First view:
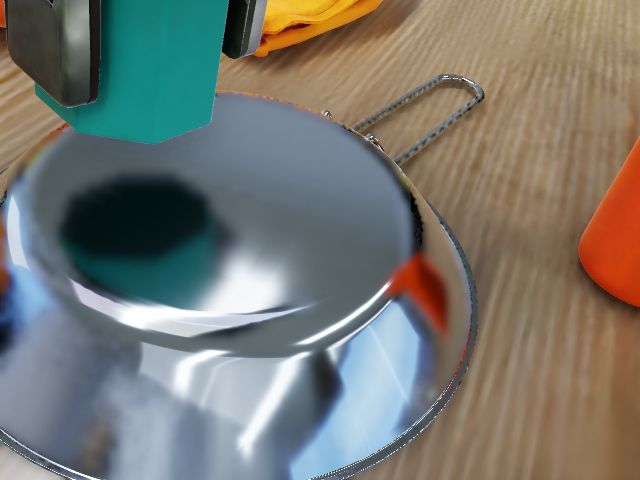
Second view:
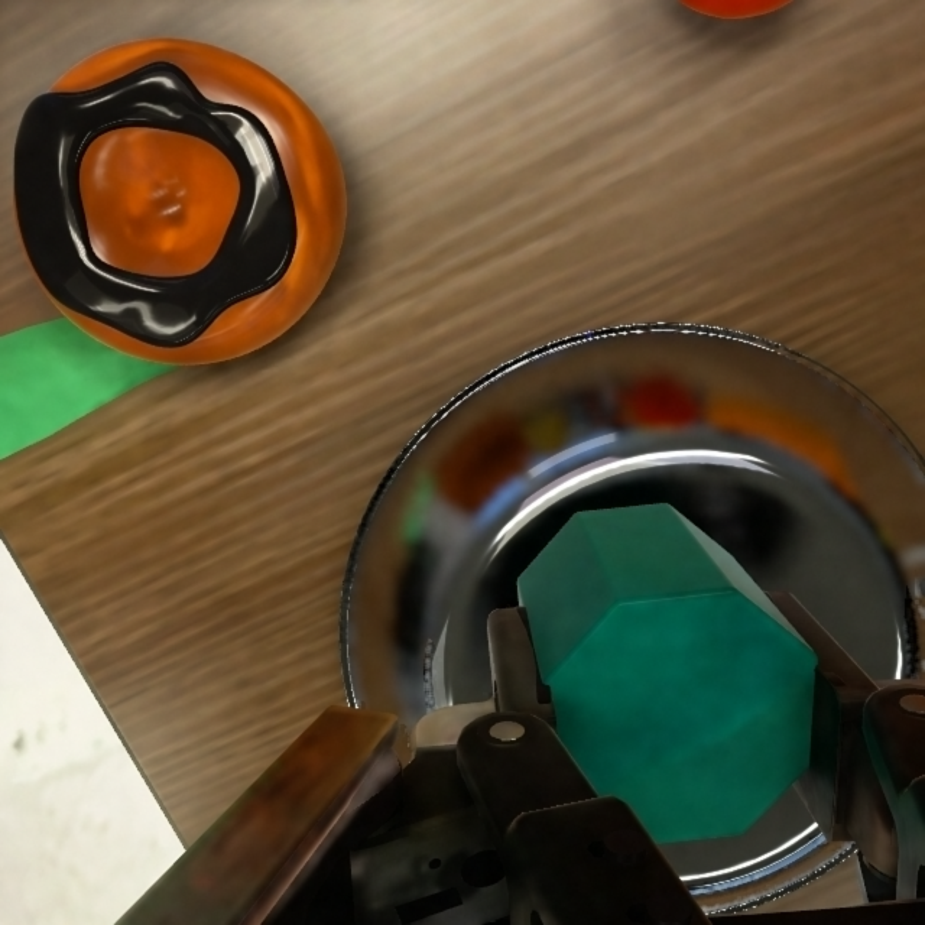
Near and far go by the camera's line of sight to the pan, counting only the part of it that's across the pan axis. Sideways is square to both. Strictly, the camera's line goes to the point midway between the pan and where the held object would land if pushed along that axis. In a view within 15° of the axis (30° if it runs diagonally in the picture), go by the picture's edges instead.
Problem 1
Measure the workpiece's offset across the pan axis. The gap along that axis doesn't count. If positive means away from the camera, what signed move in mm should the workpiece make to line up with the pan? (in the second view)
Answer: +24.4 mm
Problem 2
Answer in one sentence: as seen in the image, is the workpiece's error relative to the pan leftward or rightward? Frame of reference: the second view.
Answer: Its error is leftward.
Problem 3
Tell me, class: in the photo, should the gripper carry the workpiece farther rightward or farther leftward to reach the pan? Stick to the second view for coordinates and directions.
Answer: It should carry it farther rightward.
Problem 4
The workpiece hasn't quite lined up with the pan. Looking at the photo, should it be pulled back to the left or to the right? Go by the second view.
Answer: It should be pulled back to the right.
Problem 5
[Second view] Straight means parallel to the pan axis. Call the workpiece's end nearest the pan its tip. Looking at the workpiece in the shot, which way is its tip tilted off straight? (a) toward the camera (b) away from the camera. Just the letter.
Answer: a
